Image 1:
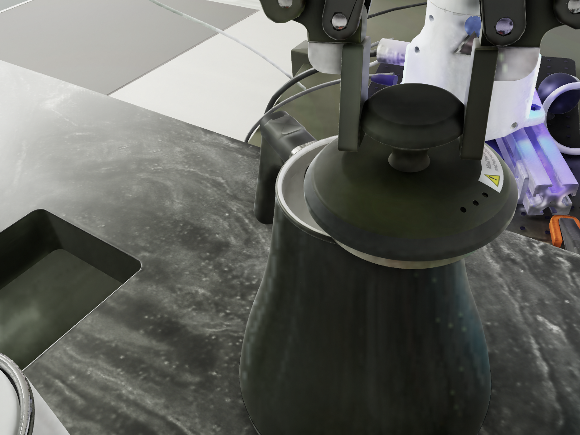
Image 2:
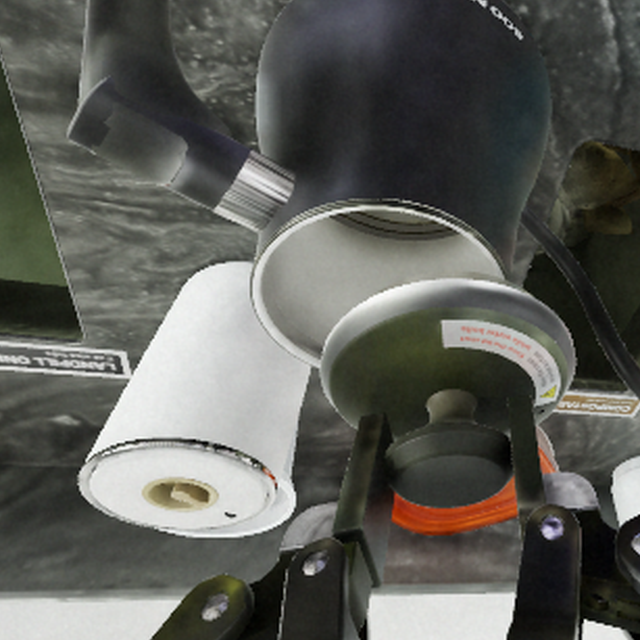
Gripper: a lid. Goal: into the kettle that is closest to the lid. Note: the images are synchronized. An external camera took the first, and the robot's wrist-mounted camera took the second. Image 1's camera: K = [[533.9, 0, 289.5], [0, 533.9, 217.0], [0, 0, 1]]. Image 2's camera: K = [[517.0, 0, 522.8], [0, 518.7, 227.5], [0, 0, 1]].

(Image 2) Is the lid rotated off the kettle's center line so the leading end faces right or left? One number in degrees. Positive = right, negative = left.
0.2
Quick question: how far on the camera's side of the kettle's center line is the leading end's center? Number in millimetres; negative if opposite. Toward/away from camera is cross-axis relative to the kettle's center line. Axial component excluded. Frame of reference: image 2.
-14.7
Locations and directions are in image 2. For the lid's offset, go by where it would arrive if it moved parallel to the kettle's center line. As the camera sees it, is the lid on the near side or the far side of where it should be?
the far side
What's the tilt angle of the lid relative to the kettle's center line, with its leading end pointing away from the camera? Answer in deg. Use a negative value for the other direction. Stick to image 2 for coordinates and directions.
-0.3
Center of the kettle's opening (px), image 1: (366, 180)
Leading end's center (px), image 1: (405, 207)
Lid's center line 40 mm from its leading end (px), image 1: (412, 122)
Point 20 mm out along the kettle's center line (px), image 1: (367, 142)
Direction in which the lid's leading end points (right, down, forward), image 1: [0.08, 0.75, 0.66]
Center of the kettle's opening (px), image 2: (385, 305)
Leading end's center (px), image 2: (452, 343)
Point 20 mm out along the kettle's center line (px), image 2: (378, 355)
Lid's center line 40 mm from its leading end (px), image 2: (451, 455)
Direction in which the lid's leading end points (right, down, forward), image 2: [-0.10, -0.62, 0.78]
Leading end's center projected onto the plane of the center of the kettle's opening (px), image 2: (452, 337)
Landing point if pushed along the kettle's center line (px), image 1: (404, 212)
